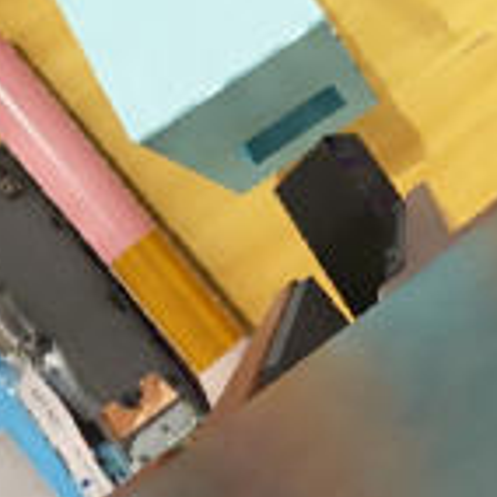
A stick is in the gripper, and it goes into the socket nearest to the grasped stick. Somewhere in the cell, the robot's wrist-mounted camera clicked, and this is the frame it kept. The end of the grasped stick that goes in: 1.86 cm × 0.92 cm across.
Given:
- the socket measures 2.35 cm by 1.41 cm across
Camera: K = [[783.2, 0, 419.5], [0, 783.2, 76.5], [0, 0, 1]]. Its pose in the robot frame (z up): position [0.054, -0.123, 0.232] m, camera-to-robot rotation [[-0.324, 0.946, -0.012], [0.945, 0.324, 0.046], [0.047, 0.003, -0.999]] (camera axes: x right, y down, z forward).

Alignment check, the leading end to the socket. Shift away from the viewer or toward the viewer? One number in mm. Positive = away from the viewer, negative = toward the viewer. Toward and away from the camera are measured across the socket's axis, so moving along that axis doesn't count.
6.1
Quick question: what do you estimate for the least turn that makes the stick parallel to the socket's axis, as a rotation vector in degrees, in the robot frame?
[0, 0, -1]
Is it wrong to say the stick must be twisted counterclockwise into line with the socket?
Yes
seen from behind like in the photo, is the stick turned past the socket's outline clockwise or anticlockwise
anticlockwise
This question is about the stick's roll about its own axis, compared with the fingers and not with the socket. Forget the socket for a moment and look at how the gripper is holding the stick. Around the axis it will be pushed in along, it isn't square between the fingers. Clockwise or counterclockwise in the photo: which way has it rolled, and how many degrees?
counterclockwise, 23.8 degrees
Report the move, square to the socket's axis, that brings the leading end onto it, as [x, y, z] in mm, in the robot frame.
[1.9, 1.4, -5.6]
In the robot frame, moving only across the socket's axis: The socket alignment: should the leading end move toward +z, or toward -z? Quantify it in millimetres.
-z, 5.6 mm
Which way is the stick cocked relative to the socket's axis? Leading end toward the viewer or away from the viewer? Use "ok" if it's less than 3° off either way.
ok
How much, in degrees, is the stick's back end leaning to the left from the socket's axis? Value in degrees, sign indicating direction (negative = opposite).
-0.9
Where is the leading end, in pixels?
(312, 159)
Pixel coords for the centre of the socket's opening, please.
(292, 126)
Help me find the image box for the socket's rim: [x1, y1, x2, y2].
[232, 83, 347, 165]
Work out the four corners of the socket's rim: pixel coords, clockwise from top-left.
(232, 150), (331, 83), (347, 104), (256, 165)
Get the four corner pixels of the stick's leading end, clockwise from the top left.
(324, 132), (354, 128), (301, 183), (270, 190)
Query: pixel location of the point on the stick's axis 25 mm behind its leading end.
(382, 266)
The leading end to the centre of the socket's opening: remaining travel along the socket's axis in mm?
10.5 mm
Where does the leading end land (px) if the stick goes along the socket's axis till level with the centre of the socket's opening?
(285, 116)
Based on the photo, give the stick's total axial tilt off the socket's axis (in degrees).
0.9°
